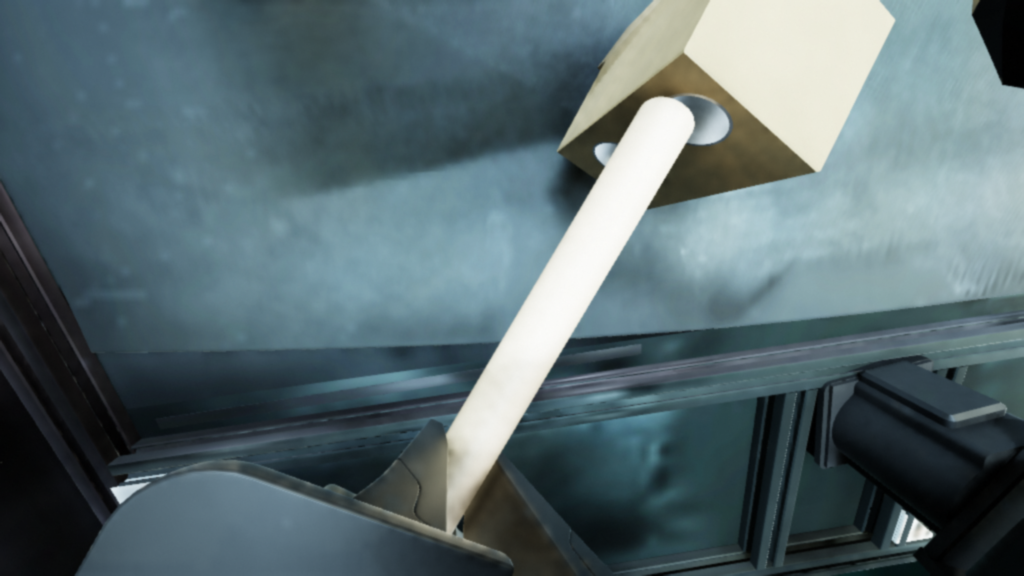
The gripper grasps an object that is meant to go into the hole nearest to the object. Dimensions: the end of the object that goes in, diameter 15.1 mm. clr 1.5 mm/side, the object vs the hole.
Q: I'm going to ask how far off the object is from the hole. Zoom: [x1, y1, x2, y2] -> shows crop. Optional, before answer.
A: [520, 0, 800, 280]
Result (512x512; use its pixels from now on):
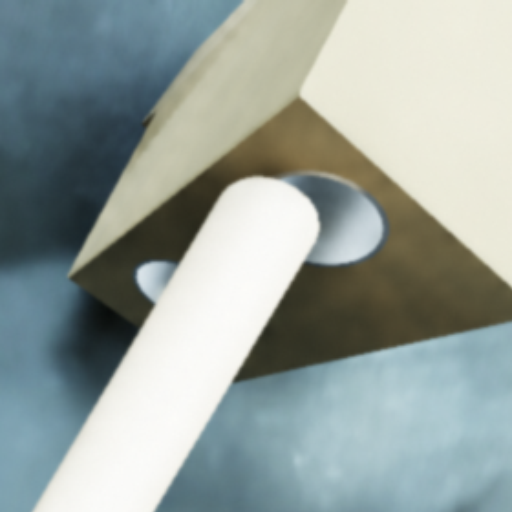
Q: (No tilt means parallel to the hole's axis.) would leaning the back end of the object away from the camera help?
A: no
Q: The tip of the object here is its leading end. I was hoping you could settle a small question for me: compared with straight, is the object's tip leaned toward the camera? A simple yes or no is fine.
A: Yes
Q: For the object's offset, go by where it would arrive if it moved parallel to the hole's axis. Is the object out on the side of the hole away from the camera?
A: No
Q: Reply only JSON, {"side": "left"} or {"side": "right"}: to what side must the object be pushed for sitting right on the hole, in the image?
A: {"side": "right"}
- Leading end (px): (274, 205)
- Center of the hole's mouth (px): (314, 222)
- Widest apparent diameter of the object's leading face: 101 px
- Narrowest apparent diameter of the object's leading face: 63 px
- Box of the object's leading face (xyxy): [227, 169, 324, 238]
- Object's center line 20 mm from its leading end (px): (203, 329)
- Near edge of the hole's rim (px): (339, 180)
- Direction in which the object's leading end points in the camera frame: [0.50, -0.87, -0.02]
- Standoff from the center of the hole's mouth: 1.5 mm
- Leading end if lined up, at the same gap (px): (309, 231)
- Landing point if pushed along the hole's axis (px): (278, 196)
